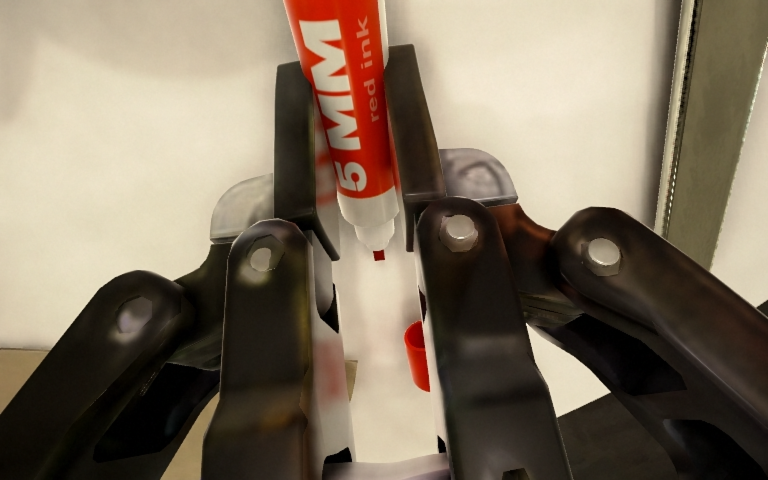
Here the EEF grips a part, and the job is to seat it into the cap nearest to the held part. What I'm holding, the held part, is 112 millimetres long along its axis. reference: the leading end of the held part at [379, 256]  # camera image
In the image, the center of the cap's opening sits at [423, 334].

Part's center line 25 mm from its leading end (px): [368, 196]
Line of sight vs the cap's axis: 41°
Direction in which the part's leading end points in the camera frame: [0.10, 0.67, 0.73]
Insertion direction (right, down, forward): [0.24, 0.79, 0.56]
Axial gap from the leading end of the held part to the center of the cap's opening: 39.6 mm
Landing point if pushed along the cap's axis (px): [406, 338]
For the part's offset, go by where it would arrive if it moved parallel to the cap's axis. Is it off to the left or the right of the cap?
left
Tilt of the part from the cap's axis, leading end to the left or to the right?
Left
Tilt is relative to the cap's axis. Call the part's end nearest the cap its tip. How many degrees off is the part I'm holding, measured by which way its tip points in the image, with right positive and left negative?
-6°
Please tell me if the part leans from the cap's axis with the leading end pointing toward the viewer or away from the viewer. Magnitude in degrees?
13° away
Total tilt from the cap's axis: 15°
